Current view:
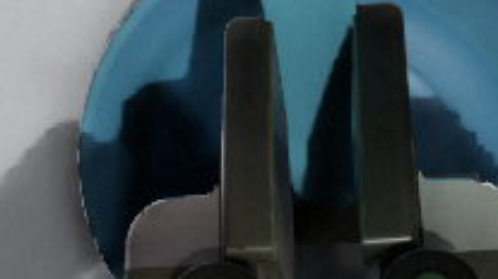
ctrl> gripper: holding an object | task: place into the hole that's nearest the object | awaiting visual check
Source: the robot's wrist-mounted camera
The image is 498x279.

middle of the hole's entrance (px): [333, 222]
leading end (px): [333, 201]
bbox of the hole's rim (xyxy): [279, 199, 388, 245]
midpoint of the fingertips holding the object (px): [320, 51]
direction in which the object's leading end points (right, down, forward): [0.13, 0.55, 0.82]
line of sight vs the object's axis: 33 deg
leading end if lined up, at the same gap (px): [332, 216]
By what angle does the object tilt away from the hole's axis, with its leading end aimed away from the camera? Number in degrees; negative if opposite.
4
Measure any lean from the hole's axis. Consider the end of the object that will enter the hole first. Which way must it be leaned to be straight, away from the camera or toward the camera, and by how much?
Toward the camera, 4°
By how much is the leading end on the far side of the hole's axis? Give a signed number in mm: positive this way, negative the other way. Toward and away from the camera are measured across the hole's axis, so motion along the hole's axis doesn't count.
3
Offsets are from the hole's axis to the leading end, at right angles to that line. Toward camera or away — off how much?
3 mm away from the camera.
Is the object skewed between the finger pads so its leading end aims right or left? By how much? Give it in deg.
1 deg right
